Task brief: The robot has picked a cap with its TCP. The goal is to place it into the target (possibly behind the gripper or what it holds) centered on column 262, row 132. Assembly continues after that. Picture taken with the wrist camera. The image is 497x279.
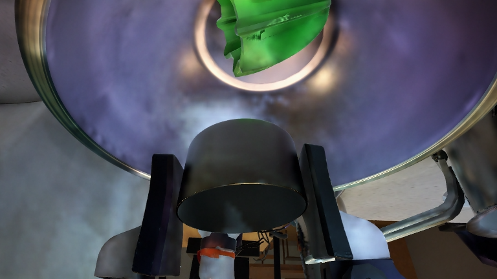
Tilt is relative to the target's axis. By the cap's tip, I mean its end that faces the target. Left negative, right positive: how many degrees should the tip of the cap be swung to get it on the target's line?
5°

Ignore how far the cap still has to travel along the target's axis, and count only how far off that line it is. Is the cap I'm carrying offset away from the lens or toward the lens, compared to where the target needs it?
It's offset toward the lens.

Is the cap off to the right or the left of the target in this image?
The left

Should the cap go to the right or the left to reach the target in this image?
The right

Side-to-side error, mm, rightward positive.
-9.1 mm

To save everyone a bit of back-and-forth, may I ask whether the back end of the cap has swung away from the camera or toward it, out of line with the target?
Toward

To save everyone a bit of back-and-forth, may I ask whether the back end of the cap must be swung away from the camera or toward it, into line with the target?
Away

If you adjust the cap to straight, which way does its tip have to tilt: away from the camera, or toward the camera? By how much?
Toward the camera, 4 degrees
